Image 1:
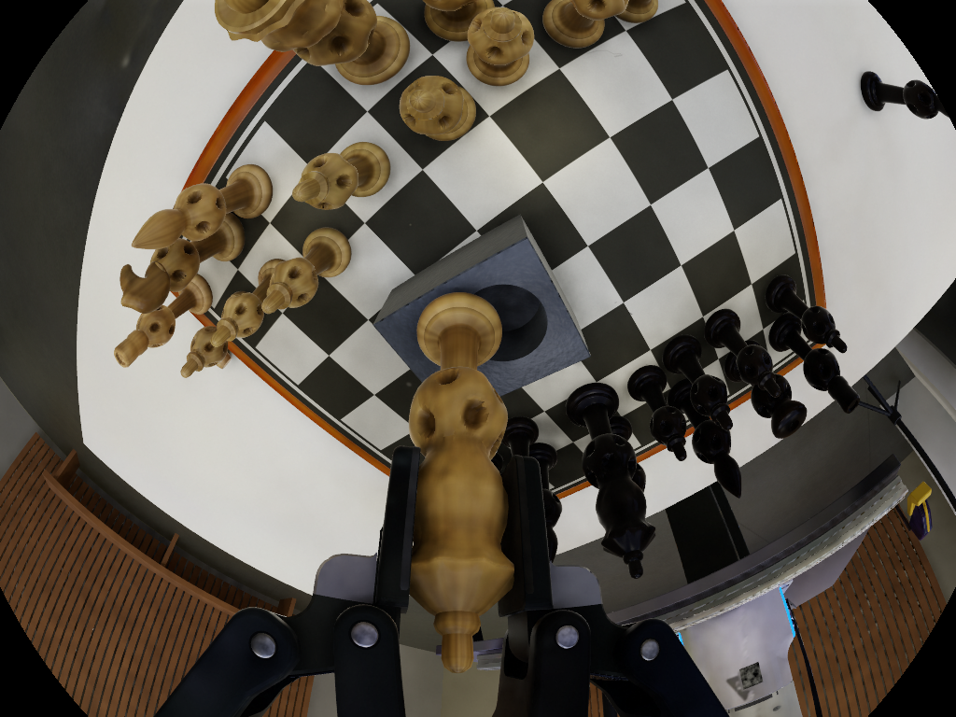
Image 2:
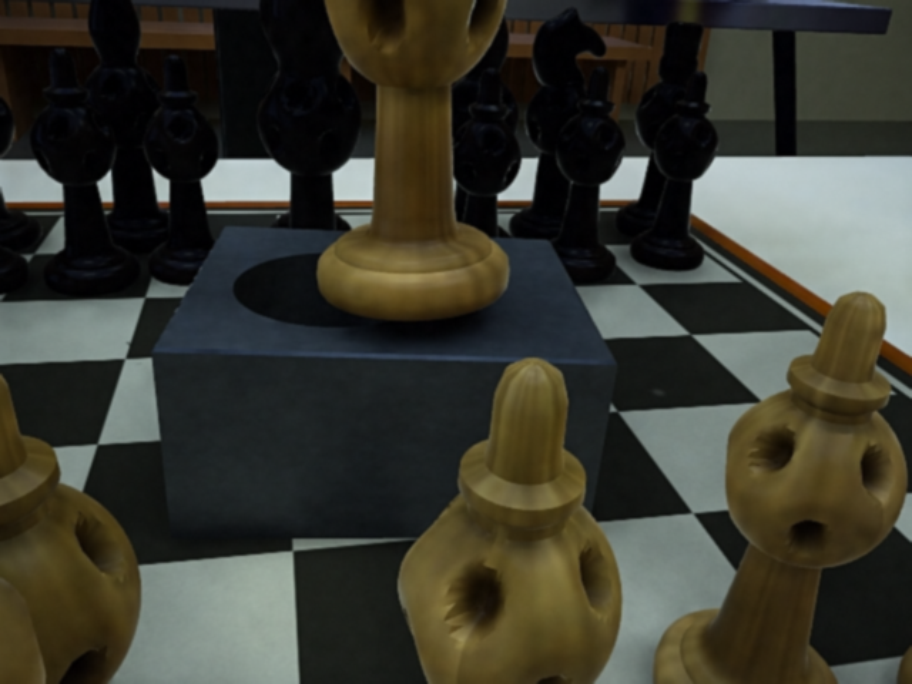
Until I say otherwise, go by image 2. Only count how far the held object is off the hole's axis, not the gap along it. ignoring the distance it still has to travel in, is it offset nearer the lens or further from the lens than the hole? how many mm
nearer the lens, 10 mm

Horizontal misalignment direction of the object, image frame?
right

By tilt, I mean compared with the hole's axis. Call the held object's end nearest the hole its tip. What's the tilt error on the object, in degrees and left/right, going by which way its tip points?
4° right

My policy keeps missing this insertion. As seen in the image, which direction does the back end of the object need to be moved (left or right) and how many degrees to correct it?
Right, 4 degrees

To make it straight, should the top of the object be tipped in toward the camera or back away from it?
It should be tipped 2 degrees in toward the camera.

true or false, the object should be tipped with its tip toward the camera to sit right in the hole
false
